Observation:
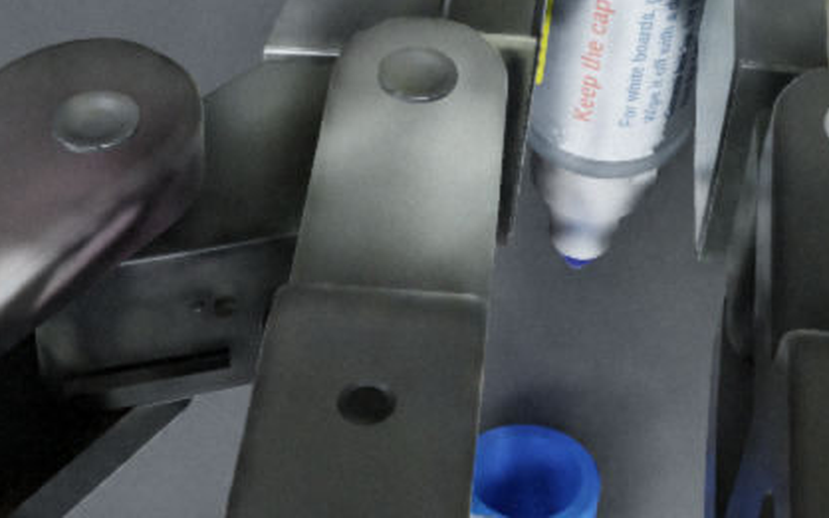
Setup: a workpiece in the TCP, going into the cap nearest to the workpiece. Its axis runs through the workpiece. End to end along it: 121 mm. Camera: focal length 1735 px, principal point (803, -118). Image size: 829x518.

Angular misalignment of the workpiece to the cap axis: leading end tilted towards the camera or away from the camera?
Away
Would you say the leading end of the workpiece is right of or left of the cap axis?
Right
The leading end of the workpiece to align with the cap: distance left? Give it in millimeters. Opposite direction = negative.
1.6
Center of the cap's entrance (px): (526, 476)
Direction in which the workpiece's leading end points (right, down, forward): [-0.19, 0.71, 0.67]
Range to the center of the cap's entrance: 21.8 cm
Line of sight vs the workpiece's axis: 34°
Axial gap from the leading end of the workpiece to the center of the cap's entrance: 31.9 mm
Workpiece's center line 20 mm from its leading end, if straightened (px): (601, 112)
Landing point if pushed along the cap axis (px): (540, 479)
